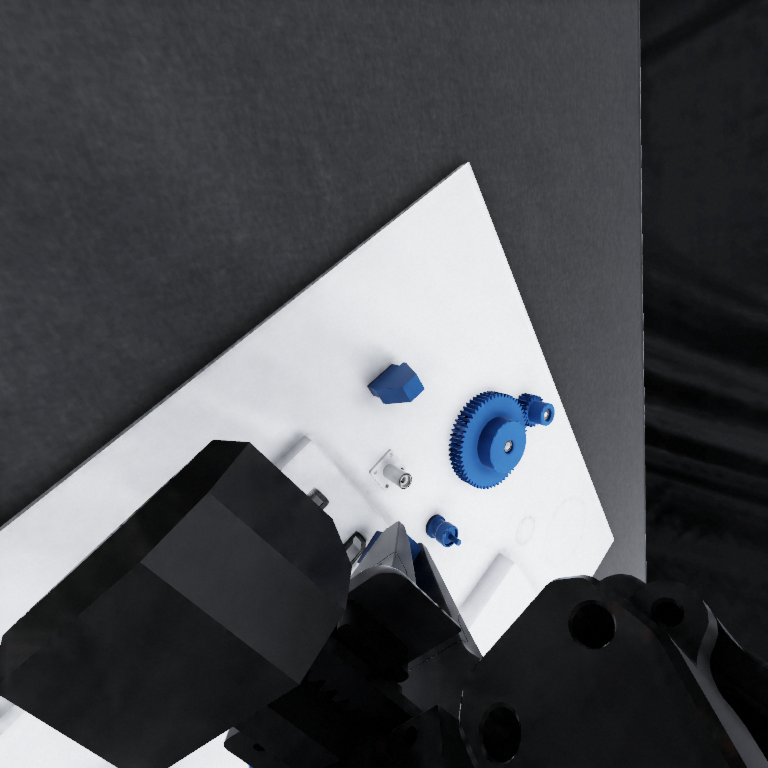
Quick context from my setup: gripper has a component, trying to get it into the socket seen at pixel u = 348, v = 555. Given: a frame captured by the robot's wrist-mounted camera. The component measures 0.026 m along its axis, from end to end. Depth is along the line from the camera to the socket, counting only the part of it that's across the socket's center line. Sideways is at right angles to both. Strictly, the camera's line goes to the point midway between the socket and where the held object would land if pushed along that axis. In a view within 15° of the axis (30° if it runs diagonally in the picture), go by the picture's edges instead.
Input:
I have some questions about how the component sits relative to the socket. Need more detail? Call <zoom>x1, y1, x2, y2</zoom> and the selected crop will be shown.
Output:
<zoom>290, 510, 410, 630</zoom>
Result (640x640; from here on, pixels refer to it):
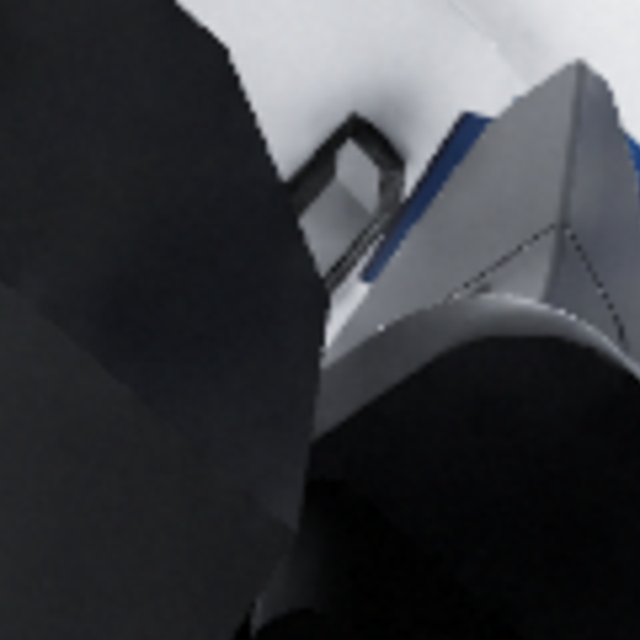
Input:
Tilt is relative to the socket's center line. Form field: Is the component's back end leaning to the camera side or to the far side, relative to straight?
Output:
The back end leans 19° to the camera side.
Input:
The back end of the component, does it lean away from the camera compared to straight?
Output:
No
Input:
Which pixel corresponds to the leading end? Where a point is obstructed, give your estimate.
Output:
(442, 219)
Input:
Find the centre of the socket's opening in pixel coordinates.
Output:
(309, 243)
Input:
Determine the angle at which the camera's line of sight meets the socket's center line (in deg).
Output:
44 degrees
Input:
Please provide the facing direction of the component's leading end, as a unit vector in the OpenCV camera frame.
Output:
[-0.50, 0.22, 0.84]
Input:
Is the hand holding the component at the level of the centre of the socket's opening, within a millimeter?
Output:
no
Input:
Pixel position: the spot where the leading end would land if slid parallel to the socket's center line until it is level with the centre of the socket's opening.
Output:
(399, 176)
